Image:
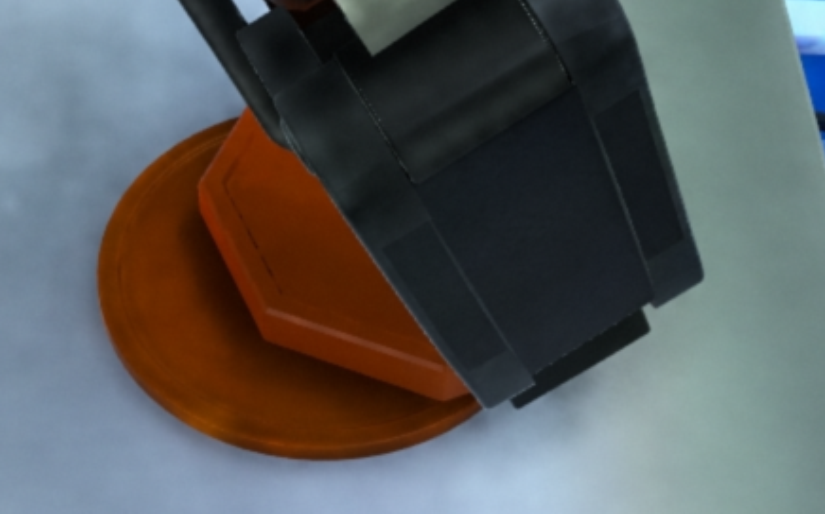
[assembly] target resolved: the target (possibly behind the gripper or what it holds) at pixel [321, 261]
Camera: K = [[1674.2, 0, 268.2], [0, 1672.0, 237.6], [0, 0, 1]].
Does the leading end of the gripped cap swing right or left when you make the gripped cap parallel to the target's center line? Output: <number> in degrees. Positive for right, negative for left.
-1

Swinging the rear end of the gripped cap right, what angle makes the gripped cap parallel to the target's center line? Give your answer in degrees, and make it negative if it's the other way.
+1

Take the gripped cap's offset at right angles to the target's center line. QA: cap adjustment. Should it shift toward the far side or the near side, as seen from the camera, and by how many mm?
Near side, 7.6 mm

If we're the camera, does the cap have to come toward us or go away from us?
toward us

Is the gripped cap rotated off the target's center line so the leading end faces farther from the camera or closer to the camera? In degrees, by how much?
1 degree closer
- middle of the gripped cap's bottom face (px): (428, 216)
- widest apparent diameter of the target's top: 448 px
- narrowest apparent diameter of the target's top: 343 px
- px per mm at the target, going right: 6.7
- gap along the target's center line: 3.0 mm
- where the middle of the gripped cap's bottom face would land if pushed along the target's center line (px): (427, 229)
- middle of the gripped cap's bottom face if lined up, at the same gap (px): (322, 248)
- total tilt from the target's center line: 1 degree
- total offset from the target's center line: 17.2 mm
